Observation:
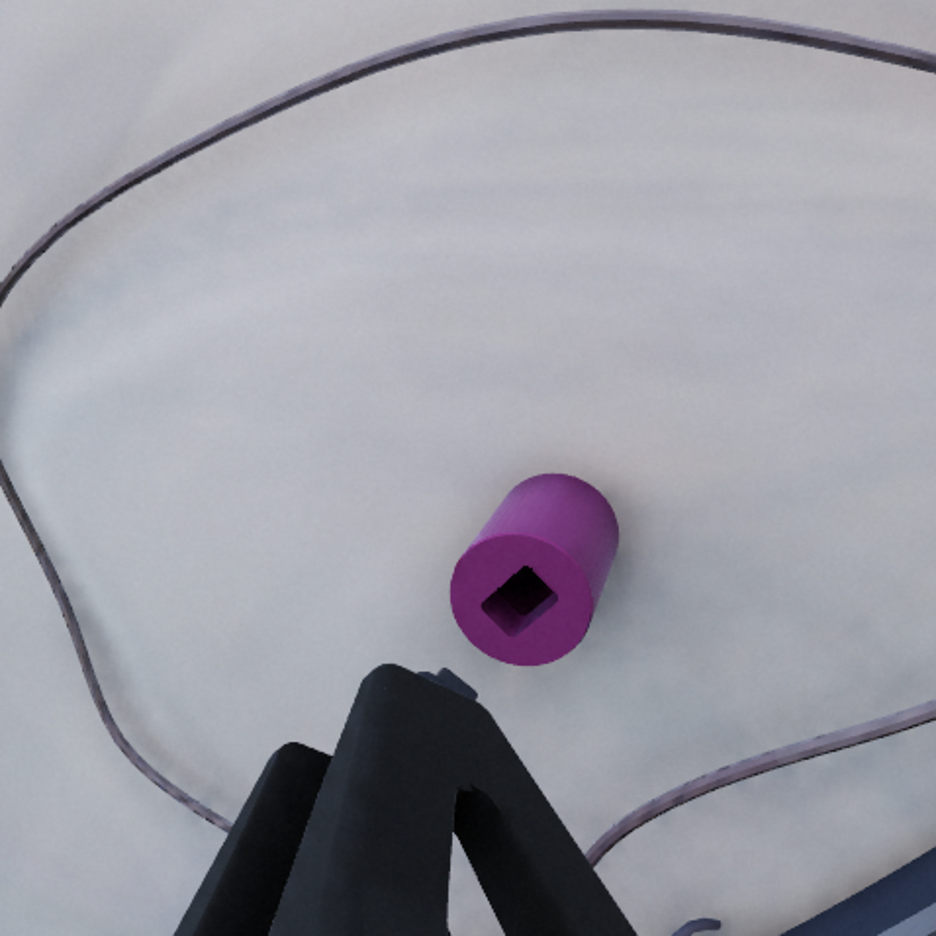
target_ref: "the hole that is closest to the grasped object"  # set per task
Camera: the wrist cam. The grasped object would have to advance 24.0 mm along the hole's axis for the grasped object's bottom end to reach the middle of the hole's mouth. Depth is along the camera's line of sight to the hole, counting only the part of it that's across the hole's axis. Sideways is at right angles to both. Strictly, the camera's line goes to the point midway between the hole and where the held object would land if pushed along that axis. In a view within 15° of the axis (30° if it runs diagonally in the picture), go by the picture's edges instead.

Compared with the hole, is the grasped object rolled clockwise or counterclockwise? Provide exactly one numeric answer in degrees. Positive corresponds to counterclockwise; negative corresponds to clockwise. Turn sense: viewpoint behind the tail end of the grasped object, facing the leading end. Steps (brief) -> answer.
Across its leading end, its midline runs from [423, 688] to [459, 717]
Matched to the hole, that would run from [425, 686] to [457, 718]
So it's rolled about 7° counterclockwise
Final answer: +7
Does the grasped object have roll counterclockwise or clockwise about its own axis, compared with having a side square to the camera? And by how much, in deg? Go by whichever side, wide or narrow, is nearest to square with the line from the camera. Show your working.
Across its leading end, its midline runs from [423, 688] to [459, 717]
Square to the camera, that would run from [421, 690] to [461, 714]
So it's rolled about 9° clockwise
Final answer: 9° clockwise
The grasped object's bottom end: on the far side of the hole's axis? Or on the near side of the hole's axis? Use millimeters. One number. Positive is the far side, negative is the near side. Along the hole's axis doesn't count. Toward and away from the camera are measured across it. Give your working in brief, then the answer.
Leading end at [441, 702], hole at [519, 602]
Gap along the axis ≈ 24.0 mm
Pushed straight in, it lands at [494, 614]
Its miss has a component of 23.0 px to the far side
Scale that way ≈ 6.35 px/mm
Offset = 23.0 / 6.35 = 3.6 mm
Final answer: +3.6
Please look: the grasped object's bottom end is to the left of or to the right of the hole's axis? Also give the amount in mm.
2.1 mm left
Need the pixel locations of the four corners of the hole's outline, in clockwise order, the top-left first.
[477, 605], [526, 563], [561, 598], [511, 639]
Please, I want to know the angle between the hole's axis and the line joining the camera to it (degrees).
29
